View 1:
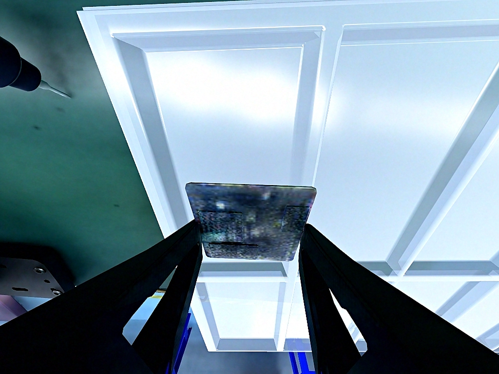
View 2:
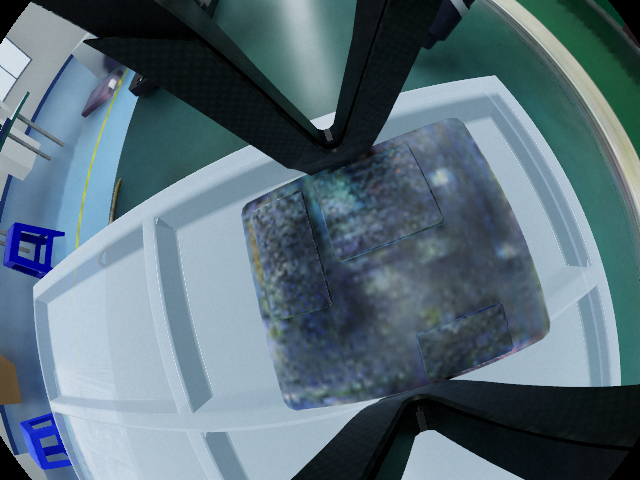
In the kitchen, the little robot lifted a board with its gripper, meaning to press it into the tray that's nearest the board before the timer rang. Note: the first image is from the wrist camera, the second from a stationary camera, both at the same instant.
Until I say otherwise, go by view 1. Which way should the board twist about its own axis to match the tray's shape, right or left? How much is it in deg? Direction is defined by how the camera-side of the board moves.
left, 2°

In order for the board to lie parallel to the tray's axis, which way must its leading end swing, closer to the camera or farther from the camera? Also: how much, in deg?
farther, 10°

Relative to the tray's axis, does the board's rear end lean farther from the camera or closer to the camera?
farther

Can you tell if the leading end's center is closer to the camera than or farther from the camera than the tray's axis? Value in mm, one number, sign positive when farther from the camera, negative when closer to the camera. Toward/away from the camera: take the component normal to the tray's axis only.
0.6

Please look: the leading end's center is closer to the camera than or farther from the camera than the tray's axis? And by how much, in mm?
farther, 0.6 mm
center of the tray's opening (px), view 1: [232, 201]
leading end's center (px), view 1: [249, 229]
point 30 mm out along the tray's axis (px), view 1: [227, 235]
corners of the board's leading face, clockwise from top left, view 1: [183, 181], [318, 186], [292, 260], [206, 256]
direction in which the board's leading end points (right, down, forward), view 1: [0.04, -0.66, 0.75]
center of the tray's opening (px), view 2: [371, 240]
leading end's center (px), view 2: [383, 264]
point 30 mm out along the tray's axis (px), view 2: [374, 206]
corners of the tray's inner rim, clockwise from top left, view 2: [152, 216], [498, 92], [592, 266], [192, 415]
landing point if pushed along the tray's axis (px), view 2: [378, 275]
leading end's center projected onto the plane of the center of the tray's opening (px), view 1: [250, 203]
